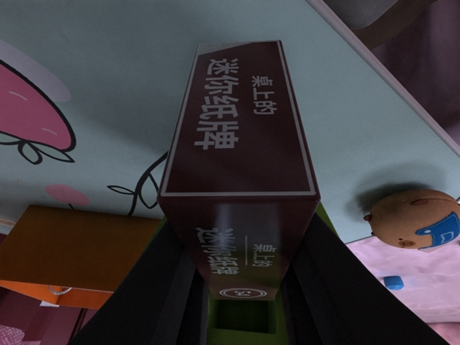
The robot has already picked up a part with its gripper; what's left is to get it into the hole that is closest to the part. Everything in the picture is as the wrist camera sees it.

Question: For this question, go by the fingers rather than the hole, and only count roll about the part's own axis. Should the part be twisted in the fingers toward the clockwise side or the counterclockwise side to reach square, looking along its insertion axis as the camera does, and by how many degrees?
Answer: the counterclockwise side, 3 degrees
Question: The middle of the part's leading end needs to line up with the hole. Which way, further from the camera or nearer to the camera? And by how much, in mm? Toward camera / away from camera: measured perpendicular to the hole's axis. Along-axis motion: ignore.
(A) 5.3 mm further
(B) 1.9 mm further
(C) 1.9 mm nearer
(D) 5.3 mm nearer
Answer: D
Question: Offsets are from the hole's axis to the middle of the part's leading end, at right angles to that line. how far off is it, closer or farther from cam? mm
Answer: farther, 5.3 mm
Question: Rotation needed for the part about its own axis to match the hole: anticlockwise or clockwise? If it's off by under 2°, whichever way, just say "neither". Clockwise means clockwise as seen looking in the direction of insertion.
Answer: Clockwise
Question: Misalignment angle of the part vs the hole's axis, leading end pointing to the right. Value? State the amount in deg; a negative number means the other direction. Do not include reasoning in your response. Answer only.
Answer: 0
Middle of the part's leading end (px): [243, 238]
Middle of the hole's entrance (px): [243, 259]
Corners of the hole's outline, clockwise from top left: [219, 206], [272, 209], [276, 334], [204, 327]
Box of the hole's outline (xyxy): [204, 206, 276, 334]
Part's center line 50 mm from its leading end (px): [239, 143]
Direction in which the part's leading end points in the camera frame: [0.06, 0.62, 0.78]
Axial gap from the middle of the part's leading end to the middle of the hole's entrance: 7.8 mm
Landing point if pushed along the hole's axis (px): [243, 246]
